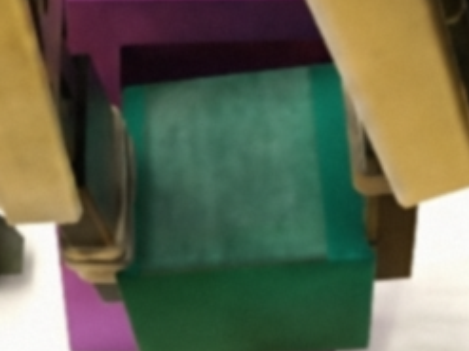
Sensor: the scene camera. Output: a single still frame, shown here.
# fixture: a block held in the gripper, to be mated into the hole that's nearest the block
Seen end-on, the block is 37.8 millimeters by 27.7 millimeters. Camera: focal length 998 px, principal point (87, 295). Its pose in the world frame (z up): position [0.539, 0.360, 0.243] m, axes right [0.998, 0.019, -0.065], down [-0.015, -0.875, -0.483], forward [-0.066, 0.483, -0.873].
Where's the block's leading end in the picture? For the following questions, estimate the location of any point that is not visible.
(240, 125)

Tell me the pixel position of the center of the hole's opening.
(238, 103)

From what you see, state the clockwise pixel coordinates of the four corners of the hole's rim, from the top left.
(118, 41), (379, 38), (342, 157), (119, 159)

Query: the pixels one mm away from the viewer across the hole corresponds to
3.7

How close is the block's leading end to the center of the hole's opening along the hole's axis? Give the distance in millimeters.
3 mm

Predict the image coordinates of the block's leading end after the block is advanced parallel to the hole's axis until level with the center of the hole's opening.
(238, 110)

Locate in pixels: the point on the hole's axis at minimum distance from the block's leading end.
(239, 118)

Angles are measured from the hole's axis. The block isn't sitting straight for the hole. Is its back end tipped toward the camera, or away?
Toward

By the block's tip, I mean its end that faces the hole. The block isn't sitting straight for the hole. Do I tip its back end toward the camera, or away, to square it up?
Away

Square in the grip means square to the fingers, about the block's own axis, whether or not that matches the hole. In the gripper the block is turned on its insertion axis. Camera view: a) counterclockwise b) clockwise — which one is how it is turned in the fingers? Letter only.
b

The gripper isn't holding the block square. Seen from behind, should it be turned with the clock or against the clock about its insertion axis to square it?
It should be turned against the clock.

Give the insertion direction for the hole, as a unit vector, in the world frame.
[0.00, 1.00, 0.00]

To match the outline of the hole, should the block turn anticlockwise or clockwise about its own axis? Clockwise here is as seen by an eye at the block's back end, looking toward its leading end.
clockwise

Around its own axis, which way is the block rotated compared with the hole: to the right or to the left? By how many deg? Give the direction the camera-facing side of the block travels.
left, 10°

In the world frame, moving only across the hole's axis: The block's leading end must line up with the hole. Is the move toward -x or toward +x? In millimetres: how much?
0 mm

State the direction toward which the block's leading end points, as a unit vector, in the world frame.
[0.02, 1.00, -0.06]

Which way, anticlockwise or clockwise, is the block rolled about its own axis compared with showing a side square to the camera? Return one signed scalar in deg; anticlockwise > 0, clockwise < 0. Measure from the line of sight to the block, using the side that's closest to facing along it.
+3

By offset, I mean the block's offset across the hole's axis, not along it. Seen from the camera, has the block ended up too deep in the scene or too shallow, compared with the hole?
Too deep

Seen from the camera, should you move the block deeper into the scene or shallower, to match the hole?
Shallower

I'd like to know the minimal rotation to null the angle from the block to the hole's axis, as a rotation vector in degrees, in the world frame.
[4, 0, 1]
